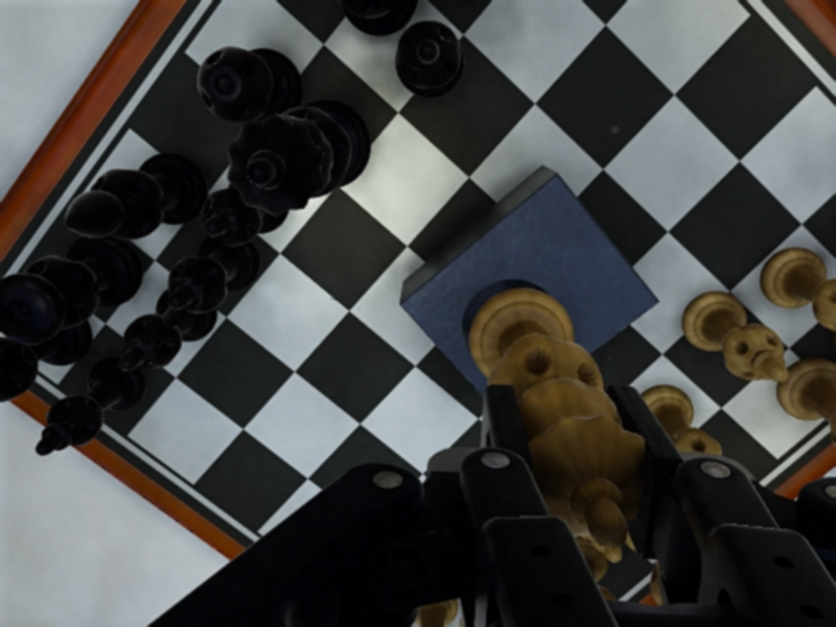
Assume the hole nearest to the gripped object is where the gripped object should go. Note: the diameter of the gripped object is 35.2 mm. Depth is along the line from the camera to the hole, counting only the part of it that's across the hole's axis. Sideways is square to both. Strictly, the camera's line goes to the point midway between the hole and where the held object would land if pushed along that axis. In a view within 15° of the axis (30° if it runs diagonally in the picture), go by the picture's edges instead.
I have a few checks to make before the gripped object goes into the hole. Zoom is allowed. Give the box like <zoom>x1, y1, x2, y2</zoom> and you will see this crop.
<zoom>320, 140, 720, 540</zoom>
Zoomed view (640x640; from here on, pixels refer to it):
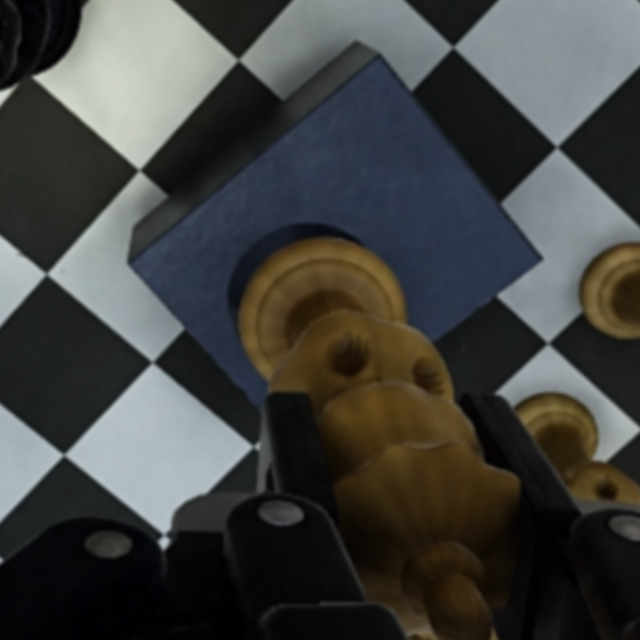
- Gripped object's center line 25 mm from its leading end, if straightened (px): (336, 356)
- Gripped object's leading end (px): (320, 315)

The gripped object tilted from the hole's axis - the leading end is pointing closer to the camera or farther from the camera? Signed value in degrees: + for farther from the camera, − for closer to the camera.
1
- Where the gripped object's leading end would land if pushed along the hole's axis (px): (303, 272)
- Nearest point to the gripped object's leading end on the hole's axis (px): (322, 346)

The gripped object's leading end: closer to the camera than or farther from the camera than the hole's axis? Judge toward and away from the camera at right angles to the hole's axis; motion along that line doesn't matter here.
Closer

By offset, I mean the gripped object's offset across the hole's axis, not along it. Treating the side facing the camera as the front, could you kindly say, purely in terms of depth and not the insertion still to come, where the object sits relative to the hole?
In front of it
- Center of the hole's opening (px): (305, 299)
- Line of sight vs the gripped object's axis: 19°
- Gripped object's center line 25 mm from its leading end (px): (335, 354)
